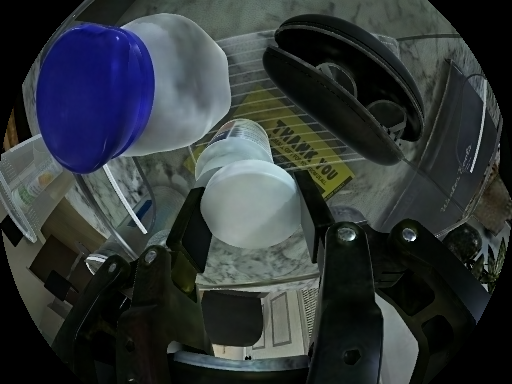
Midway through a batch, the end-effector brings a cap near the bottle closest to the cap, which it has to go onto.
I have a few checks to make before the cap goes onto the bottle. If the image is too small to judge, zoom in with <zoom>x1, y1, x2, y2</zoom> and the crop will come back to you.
<zoom>150, 80, 340, 270</zoom>
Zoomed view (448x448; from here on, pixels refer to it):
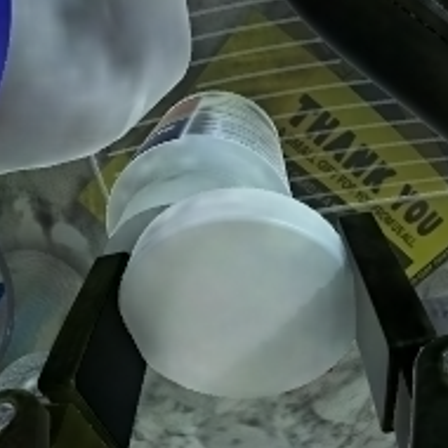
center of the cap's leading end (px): (240, 290)
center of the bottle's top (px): (188, 286)
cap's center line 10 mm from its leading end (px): (239, 323)
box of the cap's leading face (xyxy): [130, 186, 352, 364]
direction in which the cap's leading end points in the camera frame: [0.01, -0.58, 0.82]
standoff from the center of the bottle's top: 4.5 mm
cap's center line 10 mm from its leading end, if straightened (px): (240, 322)
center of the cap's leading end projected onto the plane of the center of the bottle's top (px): (240, 277)

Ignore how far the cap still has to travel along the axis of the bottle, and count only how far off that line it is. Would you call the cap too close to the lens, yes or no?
Yes

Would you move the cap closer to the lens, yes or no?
No
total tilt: 1 degree
